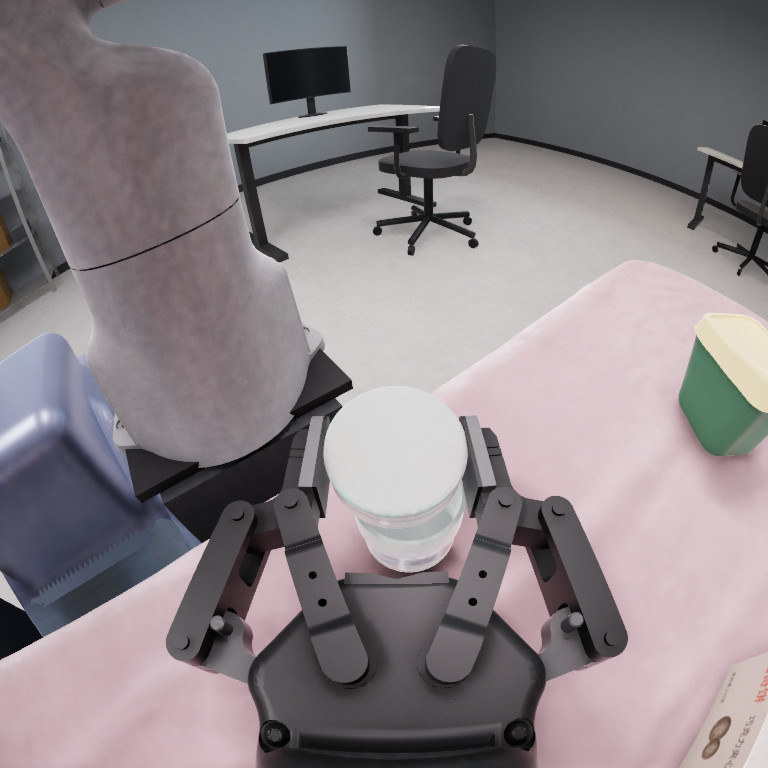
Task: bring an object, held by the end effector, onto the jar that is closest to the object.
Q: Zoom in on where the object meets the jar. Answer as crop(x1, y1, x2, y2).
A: crop(260, 340, 540, 620)
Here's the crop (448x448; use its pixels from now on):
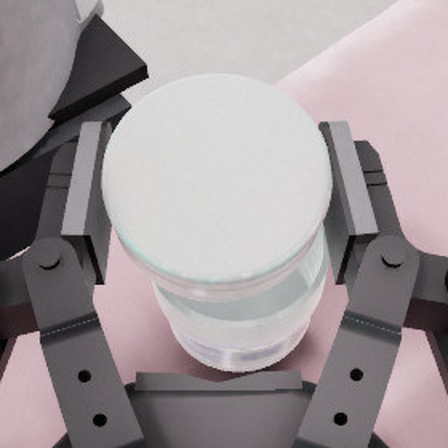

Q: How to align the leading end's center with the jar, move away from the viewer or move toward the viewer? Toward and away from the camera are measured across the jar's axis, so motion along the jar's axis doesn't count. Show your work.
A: Leading end at (216, 200), jar at (237, 242)
Gap along the axis ≈ 11.7 mm
Pushed straight on, it lands at (218, 223)
Its miss has a component of 19.8 px away from the viewer
Scale that way ≈ 3.07 px/mm
Offset = 19.8 / 3.07 = 6.4 mm
=> Toward

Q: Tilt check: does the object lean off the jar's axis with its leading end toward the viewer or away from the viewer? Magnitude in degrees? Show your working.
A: If it were straight, the object would be seen about 34° from end-on
It's seen about 22° from end-on
Its rear end leans 34 - 22 = 12° toward the viewer, so its leading end points away from the viewer
=> Away, 12°

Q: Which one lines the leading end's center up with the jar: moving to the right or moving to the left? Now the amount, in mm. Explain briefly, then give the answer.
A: Leading end at (216, 200), jar at (237, 242)
Gap along the axis ≈ 11.7 mm
Pushed straight on, it lands at (218, 223)
Its miss has a component of 18.8 px to the left
Scale that way ≈ 3.62 px/mm
Offset = 18.8 / 3.62 = 5.2 mm
=> Right, 5.2 mm
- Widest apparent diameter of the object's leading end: 208 px
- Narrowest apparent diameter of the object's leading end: 190 px
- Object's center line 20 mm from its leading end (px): (217, 168)
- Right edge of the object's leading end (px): (320, 195)
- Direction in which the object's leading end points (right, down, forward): [0.02, 0.56, 0.83]
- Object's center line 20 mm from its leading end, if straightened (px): (213, 153)
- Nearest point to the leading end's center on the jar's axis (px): (237, 219)
